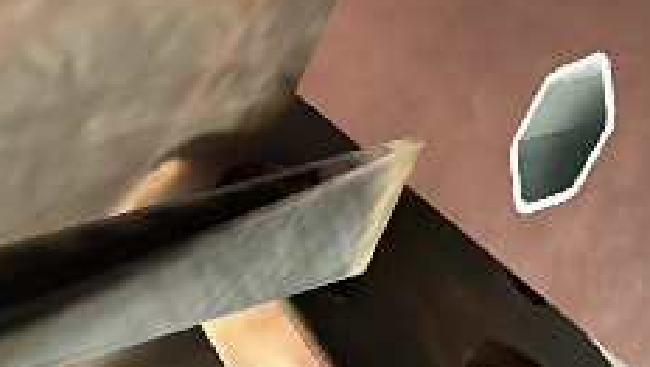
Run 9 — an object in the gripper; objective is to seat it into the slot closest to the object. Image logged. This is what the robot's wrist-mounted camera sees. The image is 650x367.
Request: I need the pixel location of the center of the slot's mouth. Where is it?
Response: (561,135)
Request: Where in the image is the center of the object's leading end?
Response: (389,205)
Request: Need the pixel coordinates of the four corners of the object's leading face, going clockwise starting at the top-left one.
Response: (416,131), (427,140), (363,275), (353,267)
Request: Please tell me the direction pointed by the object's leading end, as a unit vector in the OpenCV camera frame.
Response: [0.60, -0.12, 0.79]
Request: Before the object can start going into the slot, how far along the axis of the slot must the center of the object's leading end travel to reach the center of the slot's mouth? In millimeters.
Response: 26.9 mm
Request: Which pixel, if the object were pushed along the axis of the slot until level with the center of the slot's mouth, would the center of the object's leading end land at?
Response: (532,163)
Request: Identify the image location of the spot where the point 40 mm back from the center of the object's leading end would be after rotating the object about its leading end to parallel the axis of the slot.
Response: (82,294)
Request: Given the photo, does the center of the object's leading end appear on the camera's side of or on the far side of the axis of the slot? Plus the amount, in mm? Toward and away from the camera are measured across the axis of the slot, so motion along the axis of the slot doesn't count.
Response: Far side, 4.6 mm
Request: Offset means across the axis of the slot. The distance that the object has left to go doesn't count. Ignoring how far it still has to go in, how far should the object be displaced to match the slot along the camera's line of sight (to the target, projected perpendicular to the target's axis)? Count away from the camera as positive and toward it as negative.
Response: -4.6 mm
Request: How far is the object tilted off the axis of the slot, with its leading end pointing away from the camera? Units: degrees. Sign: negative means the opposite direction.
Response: -1
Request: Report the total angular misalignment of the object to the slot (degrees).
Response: 1 degree
